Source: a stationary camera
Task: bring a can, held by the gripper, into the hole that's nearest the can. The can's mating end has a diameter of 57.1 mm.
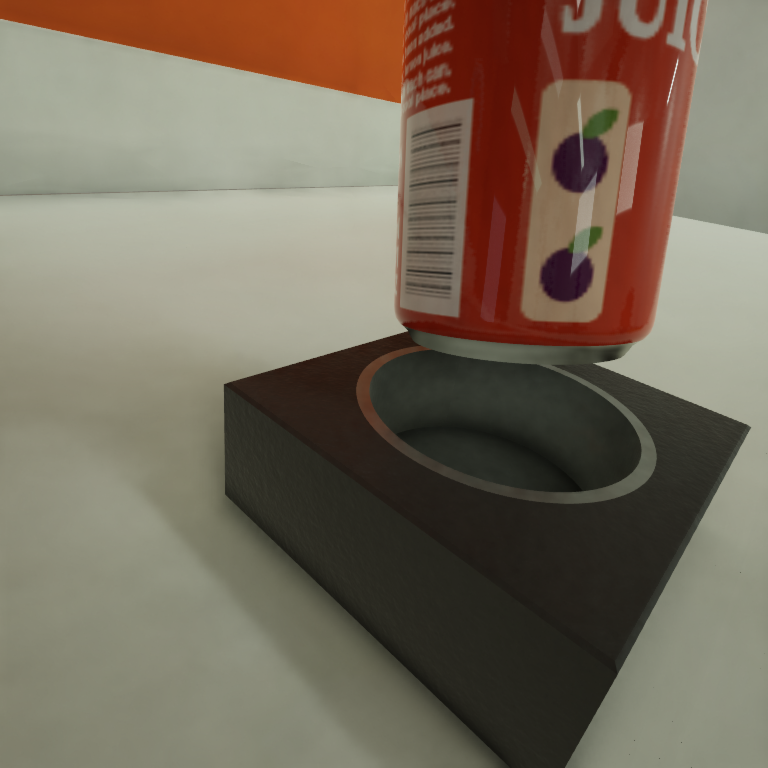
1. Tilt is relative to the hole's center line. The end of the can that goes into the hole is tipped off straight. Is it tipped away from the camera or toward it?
toward

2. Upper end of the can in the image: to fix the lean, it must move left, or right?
right

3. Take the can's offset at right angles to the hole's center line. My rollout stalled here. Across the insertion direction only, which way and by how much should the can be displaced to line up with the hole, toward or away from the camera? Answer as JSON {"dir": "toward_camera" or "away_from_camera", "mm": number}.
{"dir": "toward_camera", "mm": 14.5}

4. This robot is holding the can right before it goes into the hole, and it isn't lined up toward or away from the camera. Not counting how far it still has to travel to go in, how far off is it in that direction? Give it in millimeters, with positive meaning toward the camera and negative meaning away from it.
-14.5 mm

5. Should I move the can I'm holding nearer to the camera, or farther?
I should move it nearer.
